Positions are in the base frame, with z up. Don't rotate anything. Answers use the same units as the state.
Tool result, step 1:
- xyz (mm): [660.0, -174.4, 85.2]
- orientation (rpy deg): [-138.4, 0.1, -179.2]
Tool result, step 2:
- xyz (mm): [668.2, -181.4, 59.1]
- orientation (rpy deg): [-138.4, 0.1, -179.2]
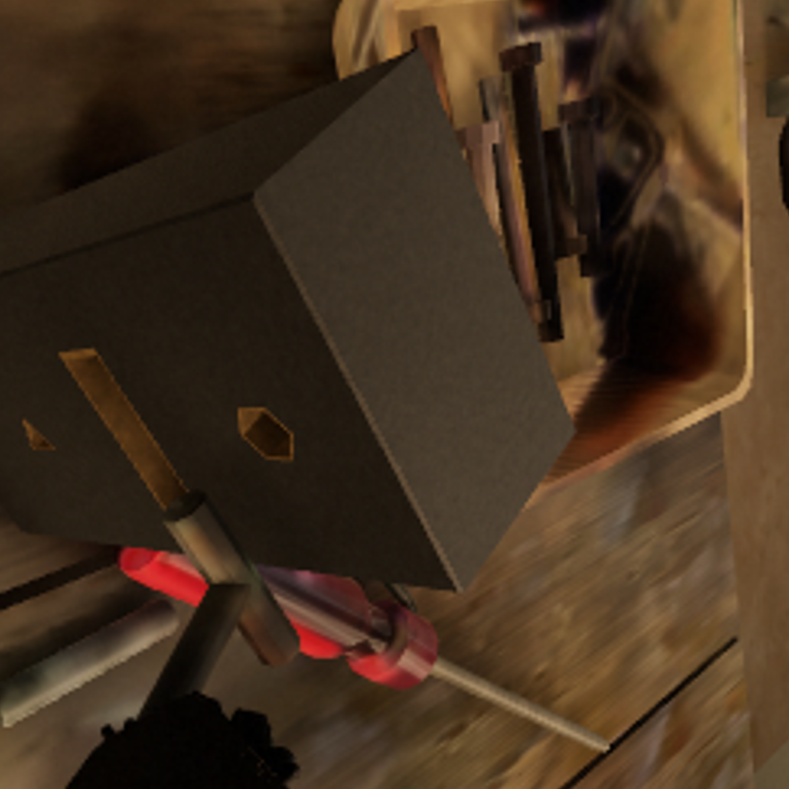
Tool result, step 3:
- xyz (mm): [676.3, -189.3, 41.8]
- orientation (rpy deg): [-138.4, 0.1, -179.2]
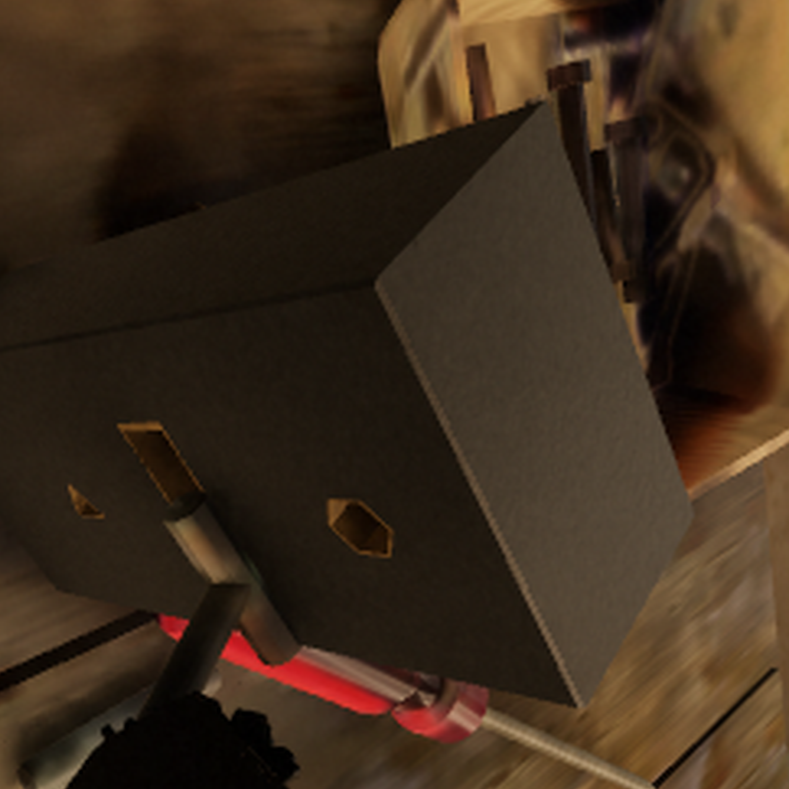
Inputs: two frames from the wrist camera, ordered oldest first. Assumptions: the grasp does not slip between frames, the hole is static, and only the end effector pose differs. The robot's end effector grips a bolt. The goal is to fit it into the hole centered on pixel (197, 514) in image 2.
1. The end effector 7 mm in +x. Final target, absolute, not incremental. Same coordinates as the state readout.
[683.3, -189.3, 41.8]
